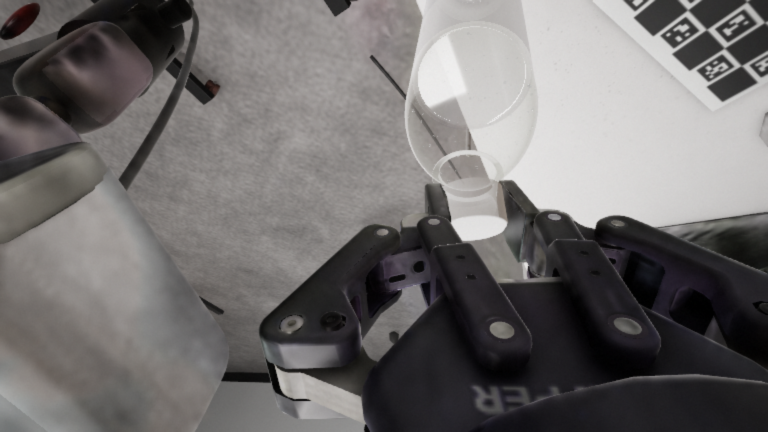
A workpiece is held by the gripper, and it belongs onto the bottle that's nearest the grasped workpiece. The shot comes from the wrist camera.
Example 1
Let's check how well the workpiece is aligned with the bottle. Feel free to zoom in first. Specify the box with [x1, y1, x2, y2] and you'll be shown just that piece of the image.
[400, 120, 540, 260]
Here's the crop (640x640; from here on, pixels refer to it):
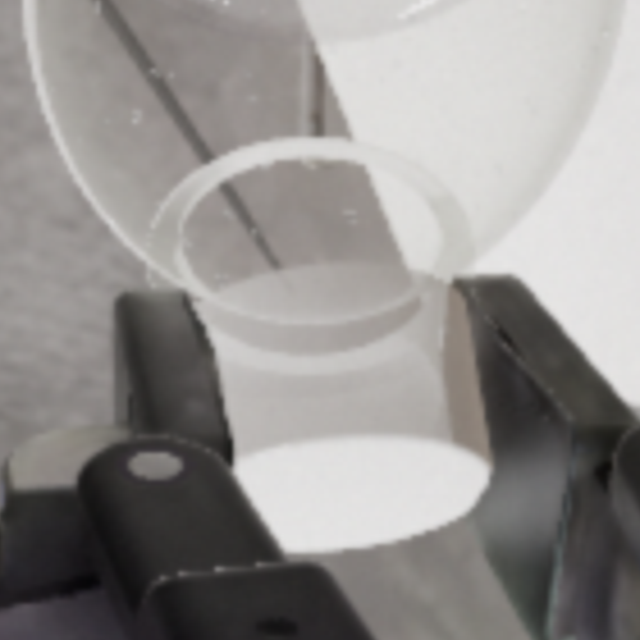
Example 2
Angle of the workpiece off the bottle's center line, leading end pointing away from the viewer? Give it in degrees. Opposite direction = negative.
-16
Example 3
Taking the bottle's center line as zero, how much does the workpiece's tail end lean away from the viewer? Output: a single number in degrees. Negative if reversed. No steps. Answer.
16
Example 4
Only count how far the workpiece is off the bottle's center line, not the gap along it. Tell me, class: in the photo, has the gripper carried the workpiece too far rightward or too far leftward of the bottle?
It has carried it too far rightward.
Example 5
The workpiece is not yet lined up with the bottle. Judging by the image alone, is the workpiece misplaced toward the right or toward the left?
Toward the right
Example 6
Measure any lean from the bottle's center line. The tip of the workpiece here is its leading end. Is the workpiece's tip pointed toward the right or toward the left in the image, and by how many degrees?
Toward the left, 7°
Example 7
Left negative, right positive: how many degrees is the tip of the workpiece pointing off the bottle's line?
-7°
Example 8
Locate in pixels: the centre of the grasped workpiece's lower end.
(315, 336)
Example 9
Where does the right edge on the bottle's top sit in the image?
(475, 272)
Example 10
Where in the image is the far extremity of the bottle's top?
(305, 378)
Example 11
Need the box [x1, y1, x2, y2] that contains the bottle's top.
[146, 150, 475, 377]
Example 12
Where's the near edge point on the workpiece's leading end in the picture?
(323, 263)
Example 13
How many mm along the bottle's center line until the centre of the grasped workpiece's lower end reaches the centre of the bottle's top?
9 mm
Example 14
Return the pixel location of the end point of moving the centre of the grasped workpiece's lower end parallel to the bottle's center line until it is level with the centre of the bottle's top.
(316, 272)
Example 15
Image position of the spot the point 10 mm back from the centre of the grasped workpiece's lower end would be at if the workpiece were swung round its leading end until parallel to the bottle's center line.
(313, 412)
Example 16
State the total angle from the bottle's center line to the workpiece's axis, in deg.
18 degrees
